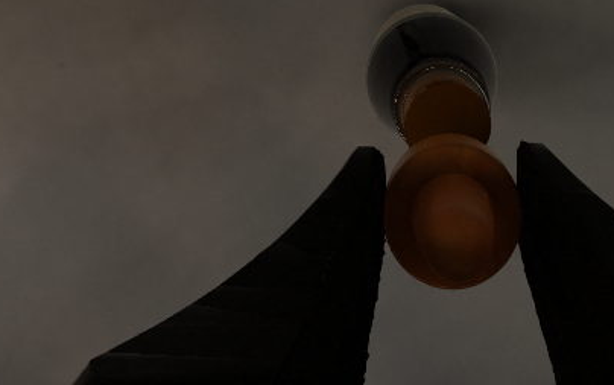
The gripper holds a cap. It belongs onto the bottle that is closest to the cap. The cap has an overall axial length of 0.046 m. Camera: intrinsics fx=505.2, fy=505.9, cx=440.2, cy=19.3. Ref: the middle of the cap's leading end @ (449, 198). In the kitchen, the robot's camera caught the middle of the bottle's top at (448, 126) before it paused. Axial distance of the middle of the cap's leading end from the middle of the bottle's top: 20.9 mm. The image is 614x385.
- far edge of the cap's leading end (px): (467, 263)
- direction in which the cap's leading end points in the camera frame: [-0.02, 0.16, 0.99]
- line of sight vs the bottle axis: 17 degrees
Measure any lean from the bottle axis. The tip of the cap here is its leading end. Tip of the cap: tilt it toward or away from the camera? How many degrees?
Toward, 15°
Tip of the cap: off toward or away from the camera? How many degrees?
Away, 15°
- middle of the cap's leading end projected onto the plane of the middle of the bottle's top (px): (442, 167)
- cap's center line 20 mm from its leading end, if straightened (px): (459, 239)
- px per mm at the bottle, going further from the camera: 3.4
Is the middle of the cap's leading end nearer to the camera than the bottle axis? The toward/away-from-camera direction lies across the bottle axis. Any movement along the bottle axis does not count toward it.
no
